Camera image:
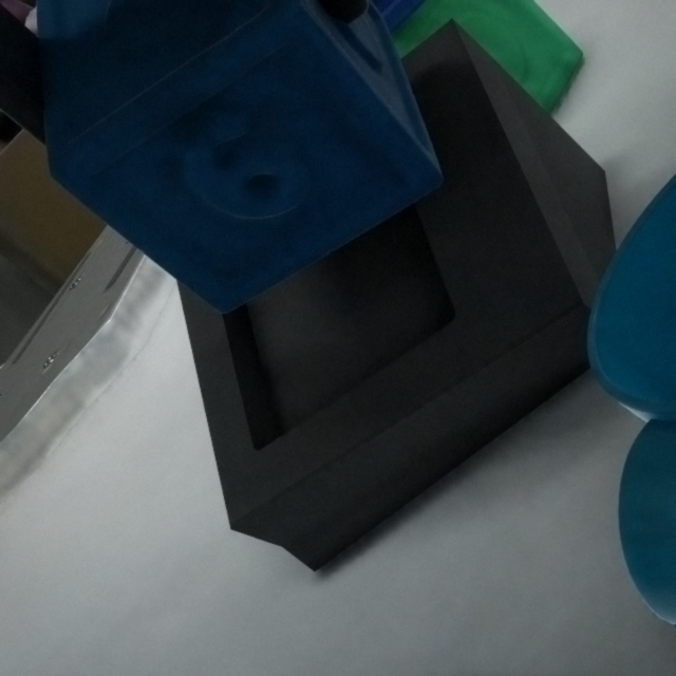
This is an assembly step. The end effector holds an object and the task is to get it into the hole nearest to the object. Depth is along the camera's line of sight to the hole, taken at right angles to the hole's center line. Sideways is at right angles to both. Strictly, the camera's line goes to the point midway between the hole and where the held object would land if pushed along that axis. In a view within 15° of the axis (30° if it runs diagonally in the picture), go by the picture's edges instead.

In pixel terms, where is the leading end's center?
(307, 164)

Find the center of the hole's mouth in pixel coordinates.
(321, 288)

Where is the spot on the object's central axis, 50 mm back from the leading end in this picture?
(162, 15)

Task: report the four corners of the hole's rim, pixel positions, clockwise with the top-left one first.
(209, 264), (386, 129), (458, 318), (254, 453)

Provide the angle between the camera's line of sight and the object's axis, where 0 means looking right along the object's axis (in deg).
50°

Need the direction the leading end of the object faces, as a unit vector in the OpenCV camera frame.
[0.52, 0.45, 0.72]

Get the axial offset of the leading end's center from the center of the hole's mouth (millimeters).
19.2 mm

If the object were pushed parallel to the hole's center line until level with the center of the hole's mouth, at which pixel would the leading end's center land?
(361, 202)

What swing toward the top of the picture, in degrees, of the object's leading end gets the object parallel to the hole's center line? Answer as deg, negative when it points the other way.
+8

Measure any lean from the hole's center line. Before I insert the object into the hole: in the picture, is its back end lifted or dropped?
Lifted

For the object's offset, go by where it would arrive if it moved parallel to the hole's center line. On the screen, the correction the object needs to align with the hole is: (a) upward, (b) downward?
(b) downward
